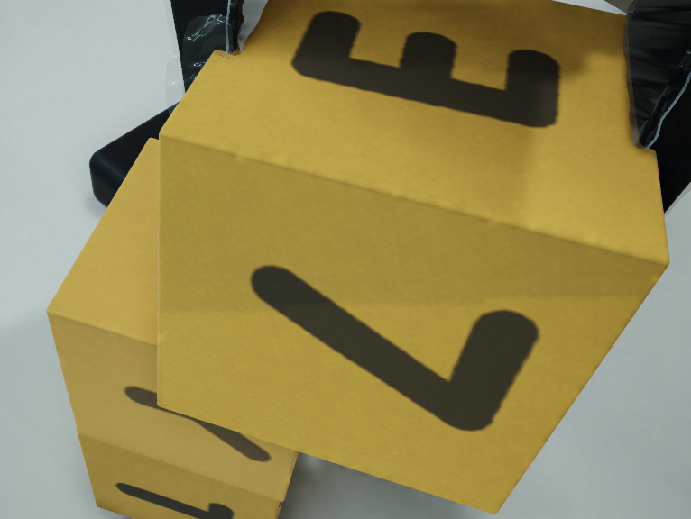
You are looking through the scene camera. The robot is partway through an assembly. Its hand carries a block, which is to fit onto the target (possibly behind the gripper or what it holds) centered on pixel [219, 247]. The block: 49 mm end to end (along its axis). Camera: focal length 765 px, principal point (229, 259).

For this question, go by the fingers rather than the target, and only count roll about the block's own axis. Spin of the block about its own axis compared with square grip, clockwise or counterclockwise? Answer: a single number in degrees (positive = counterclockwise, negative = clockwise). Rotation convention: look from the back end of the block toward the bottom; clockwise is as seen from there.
-1

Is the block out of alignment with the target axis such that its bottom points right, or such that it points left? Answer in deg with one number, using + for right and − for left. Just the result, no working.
-1

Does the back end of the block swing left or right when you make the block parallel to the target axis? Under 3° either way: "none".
none

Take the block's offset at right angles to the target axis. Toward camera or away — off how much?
22.0 mm toward the camera.

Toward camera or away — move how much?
22.0 mm away from the camera.

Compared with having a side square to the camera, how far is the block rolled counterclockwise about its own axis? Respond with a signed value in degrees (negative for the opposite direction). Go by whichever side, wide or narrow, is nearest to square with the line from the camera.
1

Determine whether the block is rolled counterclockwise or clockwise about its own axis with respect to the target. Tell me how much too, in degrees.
0°

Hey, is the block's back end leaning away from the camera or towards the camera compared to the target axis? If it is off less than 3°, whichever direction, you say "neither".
Away
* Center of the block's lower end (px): (354, 332)
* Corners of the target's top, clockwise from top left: (148, 135), (371, 193), (310, 393), (43, 310)
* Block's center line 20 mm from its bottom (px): (380, 244)
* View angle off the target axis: 40°
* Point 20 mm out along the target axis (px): (222, 173)
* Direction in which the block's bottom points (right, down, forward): [-0.07, 0.70, 0.71]
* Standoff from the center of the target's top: 10.2 mm
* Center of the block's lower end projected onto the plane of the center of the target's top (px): (344, 365)
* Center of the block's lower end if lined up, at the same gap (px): (220, 211)
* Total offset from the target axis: 33.8 mm
